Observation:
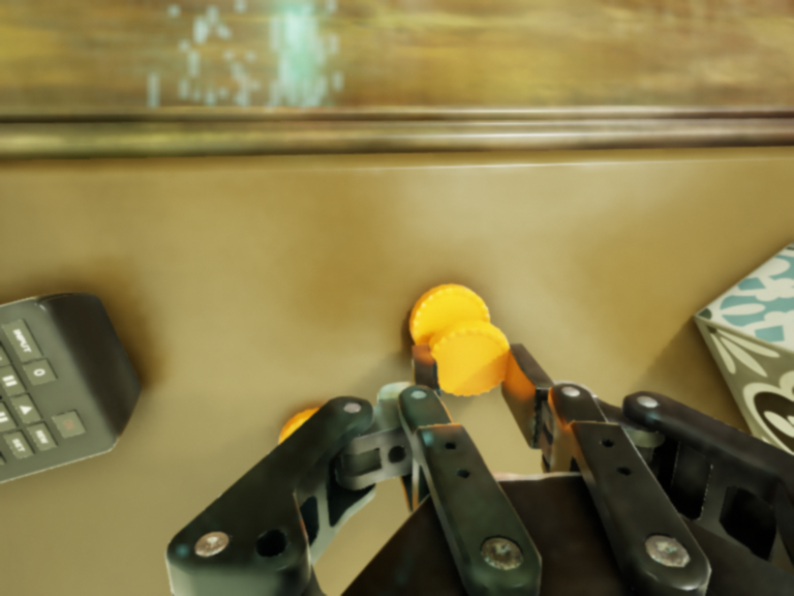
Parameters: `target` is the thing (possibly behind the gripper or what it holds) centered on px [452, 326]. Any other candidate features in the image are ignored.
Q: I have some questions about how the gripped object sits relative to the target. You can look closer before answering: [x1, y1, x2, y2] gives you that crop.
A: [370, 230, 570, 430]
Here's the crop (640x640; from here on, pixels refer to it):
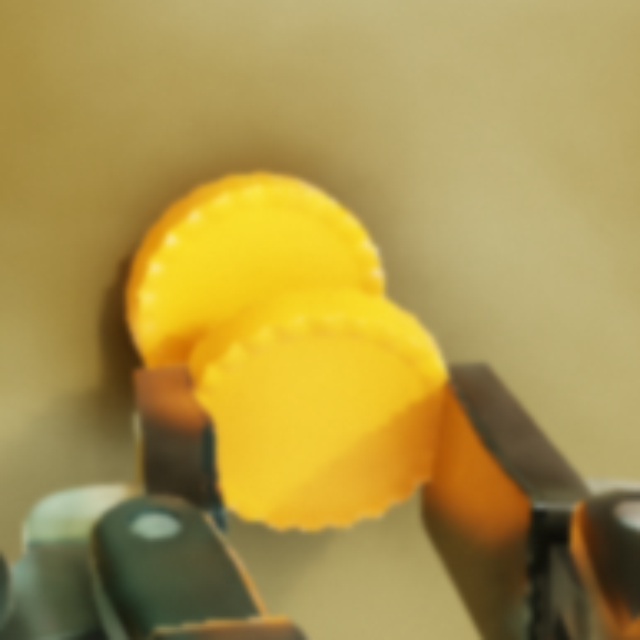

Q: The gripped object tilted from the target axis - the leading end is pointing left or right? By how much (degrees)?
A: Right, 9°

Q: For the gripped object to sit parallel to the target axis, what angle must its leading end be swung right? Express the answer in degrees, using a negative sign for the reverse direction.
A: -9

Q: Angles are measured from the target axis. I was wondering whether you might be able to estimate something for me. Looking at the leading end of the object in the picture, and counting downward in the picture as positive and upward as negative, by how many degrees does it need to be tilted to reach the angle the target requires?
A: +15°

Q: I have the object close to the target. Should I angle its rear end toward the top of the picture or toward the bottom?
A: Top

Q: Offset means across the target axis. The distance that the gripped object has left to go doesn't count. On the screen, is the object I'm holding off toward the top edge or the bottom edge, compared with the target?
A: bottom

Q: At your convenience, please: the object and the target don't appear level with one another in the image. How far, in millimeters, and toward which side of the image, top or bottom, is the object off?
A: Toward the bottom, 8 mm
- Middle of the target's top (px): (263, 310)
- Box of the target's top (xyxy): [139, 185, 386, 427]
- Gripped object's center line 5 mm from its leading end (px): (316, 421)
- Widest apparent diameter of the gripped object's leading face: 268 px
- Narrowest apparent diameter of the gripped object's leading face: 207 px
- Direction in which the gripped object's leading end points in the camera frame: [-0.01, -0.51, 0.86]
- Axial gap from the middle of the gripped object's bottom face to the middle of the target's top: 9 mm
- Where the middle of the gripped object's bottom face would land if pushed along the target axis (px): (288, 368)
